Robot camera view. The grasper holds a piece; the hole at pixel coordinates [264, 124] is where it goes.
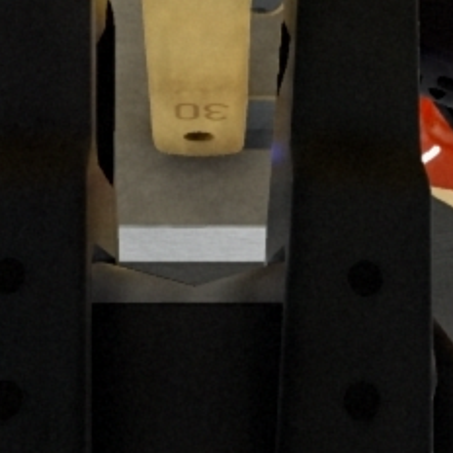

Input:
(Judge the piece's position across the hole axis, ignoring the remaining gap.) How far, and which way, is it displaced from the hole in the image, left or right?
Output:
18 mm left

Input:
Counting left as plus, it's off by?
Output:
18 mm

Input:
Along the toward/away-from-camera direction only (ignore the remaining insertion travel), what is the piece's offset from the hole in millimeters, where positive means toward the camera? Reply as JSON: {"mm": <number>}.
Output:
{"mm": 7}

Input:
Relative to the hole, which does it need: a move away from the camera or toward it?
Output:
away

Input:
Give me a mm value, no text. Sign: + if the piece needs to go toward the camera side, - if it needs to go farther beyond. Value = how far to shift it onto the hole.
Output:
-7
